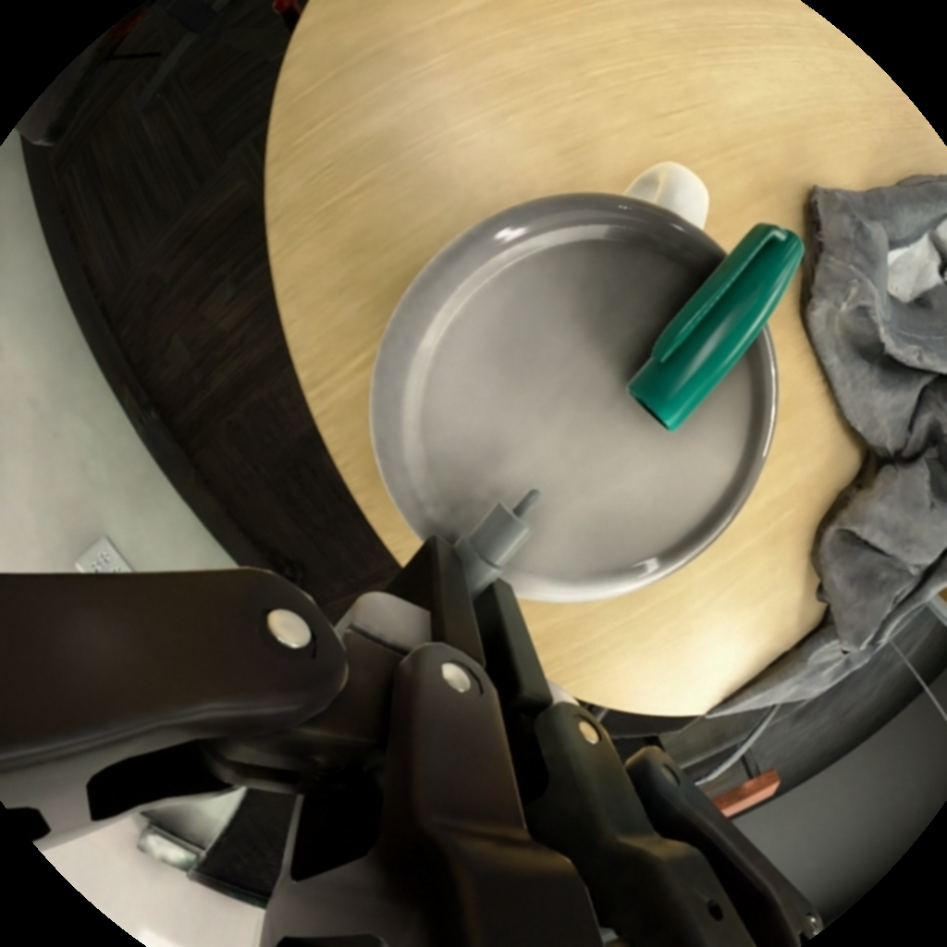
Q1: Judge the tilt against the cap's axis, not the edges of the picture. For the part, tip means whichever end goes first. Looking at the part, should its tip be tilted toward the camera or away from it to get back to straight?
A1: toward
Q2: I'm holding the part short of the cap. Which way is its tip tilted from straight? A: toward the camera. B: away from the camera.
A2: B
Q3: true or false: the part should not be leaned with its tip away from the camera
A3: true
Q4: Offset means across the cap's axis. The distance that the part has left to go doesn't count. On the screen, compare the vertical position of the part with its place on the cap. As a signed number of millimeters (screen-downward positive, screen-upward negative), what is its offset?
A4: -4.8 mm
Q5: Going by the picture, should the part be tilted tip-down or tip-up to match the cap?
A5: tip-down
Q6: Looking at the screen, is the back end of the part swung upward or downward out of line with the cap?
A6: downward
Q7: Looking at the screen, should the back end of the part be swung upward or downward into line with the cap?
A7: upward
